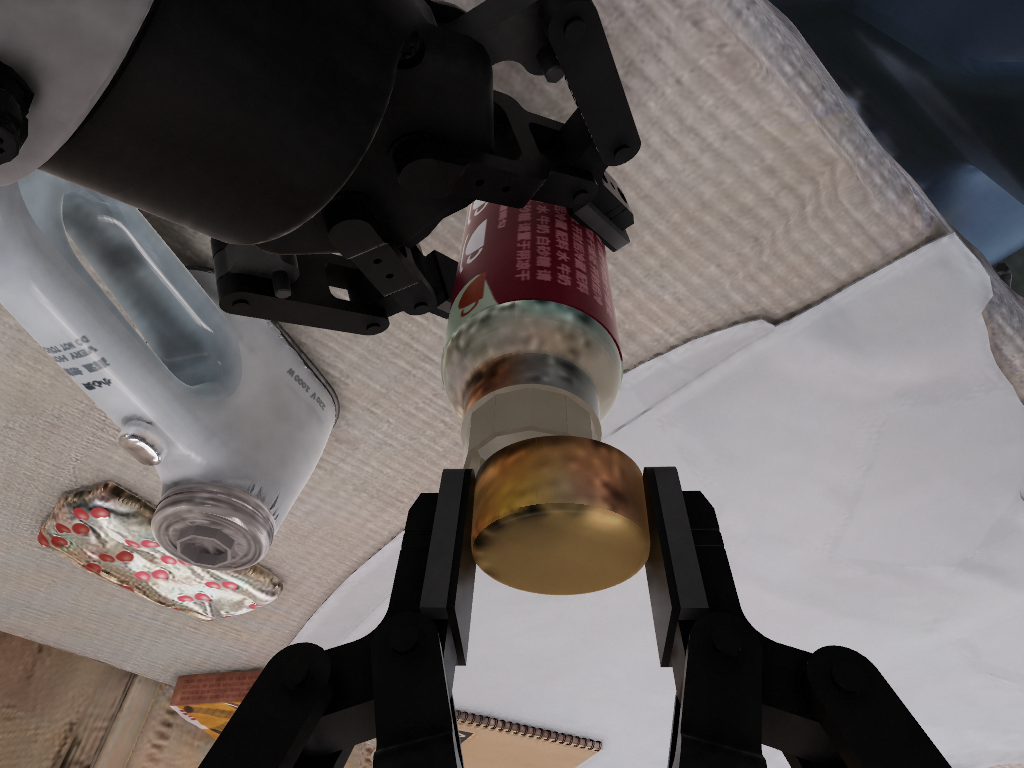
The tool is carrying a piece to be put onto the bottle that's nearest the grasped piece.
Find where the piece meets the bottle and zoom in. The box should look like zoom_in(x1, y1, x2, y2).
zoom_in(370, 320, 670, 620)
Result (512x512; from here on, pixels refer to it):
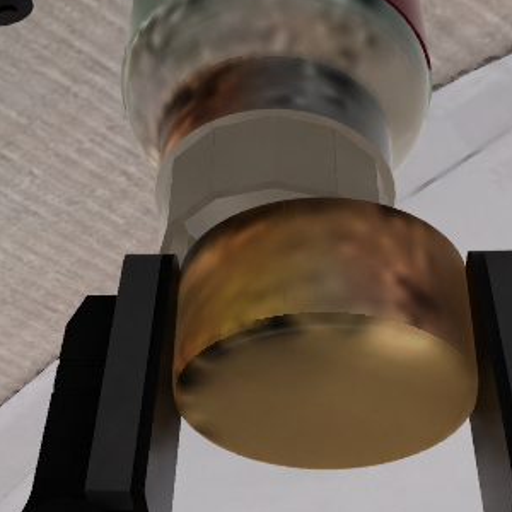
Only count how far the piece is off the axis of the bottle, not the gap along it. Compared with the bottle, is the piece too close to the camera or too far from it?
Too close
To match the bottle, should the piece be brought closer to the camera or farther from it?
Farther
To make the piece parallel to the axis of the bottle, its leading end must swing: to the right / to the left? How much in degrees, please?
left, 1.1°
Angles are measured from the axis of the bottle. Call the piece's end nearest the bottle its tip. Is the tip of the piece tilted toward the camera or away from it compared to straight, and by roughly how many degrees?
Toward the camera, 5.2°
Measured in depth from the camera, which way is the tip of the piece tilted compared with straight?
Toward the camera
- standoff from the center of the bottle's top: 5.7 mm
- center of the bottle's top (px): (274, 265)
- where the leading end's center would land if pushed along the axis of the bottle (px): (320, 255)
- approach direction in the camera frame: [0.02, -0.66, 0.75]
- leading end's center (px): (322, 285)
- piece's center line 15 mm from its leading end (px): (323, 380)
